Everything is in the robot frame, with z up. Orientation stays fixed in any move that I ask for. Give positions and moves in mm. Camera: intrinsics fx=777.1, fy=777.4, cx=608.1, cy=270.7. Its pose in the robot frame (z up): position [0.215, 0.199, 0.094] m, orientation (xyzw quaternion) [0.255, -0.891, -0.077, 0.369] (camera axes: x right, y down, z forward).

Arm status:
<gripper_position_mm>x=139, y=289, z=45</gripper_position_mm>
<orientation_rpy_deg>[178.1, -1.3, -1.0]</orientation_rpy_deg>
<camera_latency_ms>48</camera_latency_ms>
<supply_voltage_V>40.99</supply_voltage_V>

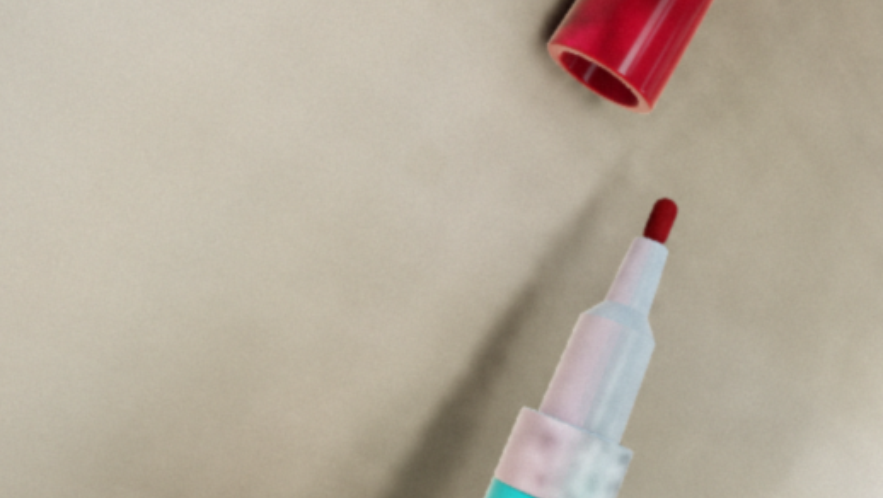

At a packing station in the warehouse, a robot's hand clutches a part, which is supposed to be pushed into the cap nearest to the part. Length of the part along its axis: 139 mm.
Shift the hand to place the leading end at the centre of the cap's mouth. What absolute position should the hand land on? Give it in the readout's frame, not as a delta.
x=154, y=281, z=37
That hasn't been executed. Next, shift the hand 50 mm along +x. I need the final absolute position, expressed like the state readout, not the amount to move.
x=189, y=289, z=45
